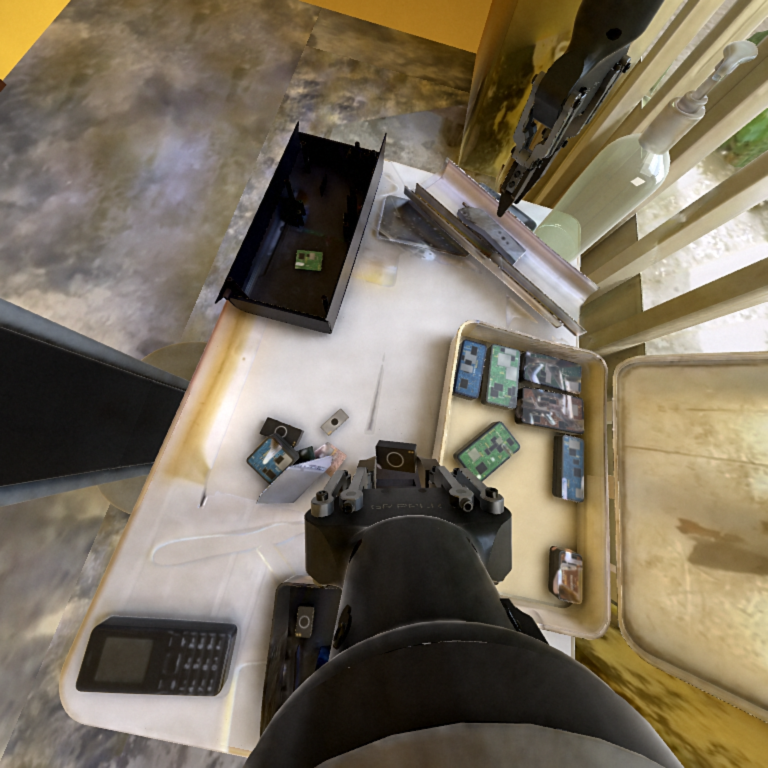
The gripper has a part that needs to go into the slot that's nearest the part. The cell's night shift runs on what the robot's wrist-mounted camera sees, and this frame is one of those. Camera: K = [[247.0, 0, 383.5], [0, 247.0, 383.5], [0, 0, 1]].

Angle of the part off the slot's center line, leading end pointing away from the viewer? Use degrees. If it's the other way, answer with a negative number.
8
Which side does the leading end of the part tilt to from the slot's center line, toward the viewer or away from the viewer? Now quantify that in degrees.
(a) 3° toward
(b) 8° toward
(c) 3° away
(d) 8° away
d
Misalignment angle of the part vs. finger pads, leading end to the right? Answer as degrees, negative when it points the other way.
2
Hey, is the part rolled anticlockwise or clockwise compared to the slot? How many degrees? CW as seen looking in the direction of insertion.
clockwise, 19°
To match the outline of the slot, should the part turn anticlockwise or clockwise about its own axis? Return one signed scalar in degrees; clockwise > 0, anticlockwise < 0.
-19
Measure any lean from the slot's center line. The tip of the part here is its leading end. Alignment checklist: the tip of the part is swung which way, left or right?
right
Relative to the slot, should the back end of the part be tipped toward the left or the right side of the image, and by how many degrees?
Toward the right side, 5 degrees
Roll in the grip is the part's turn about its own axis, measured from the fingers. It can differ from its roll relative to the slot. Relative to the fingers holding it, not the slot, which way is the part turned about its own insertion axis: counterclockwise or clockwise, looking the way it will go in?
Clockwise
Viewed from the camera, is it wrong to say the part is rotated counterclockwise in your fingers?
Yes
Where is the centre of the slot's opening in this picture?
(395, 482)
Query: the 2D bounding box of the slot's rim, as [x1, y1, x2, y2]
[375, 478, 416, 486]
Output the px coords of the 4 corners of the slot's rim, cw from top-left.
(375, 478), (413, 479), (416, 486), (376, 486)
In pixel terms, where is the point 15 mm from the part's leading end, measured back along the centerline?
(396, 453)
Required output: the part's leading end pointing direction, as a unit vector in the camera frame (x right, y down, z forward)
[0.05, 0.95, 0.32]
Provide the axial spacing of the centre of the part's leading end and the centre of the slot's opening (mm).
16.0 mm
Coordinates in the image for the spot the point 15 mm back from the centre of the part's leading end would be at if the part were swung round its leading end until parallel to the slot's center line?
(397, 452)
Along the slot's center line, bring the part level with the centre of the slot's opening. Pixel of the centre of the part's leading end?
(395, 482)
